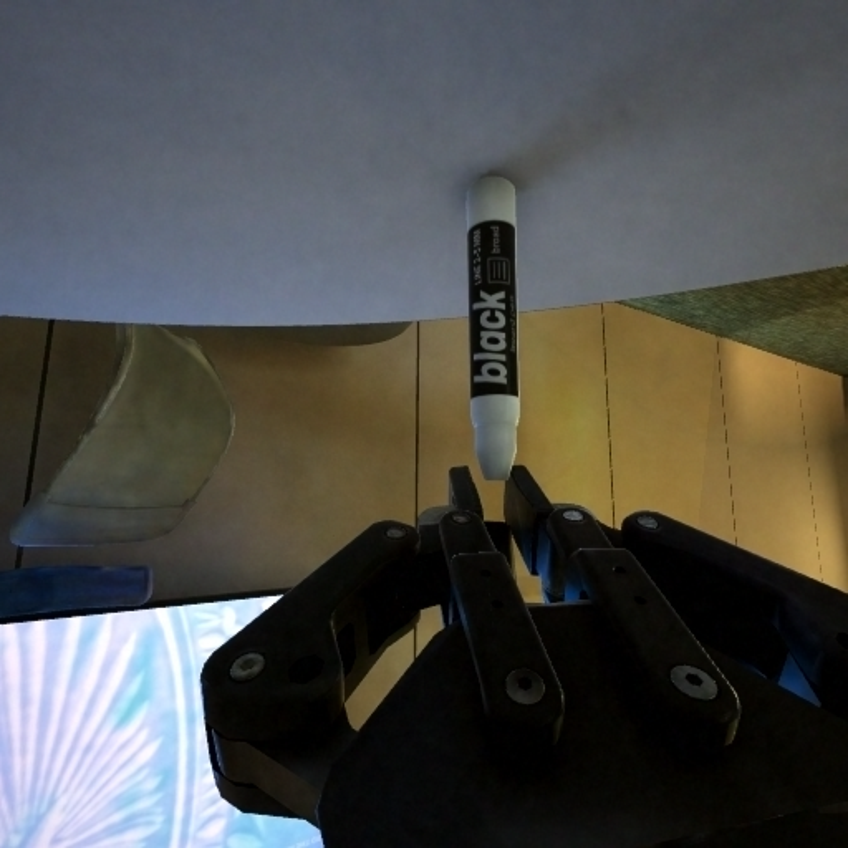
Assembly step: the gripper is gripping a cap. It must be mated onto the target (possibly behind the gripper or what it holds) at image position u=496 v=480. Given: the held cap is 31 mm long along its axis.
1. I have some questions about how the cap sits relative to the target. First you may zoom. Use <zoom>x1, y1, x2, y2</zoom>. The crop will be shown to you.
<zoom>430, 370, 600, 540</zoom>
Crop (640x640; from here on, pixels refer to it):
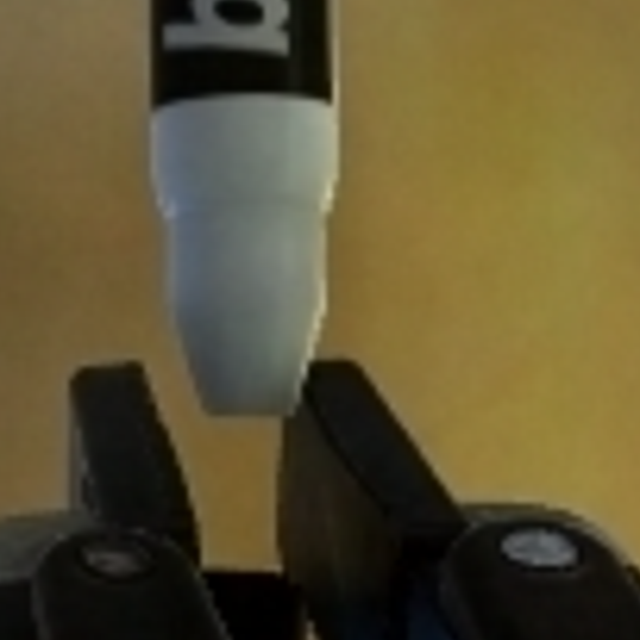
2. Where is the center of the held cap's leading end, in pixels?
(220, 579)
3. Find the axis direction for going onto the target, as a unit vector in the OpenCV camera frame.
[0.00, -0.99, 0.15]
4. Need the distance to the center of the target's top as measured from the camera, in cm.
16.2 cm
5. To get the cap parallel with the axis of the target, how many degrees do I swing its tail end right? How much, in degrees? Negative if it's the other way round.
0.1
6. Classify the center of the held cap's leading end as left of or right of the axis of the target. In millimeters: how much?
left, 2.9 mm
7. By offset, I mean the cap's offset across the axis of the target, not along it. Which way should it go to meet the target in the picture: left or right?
Right
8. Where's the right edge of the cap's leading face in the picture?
(305, 580)
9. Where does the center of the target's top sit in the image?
(249, 416)
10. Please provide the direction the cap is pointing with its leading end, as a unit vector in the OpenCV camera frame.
[-0.01, -1.00, 0.07]
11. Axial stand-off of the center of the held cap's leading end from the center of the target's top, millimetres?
15.1 mm
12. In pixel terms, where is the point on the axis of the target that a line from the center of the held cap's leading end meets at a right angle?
(252, 583)
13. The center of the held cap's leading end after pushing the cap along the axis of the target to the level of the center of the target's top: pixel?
(217, 418)
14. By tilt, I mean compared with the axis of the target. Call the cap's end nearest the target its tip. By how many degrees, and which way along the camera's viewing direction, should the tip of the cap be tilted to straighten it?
4.8° away from the camera
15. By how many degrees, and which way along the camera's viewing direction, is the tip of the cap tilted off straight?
4.8° toward the camera
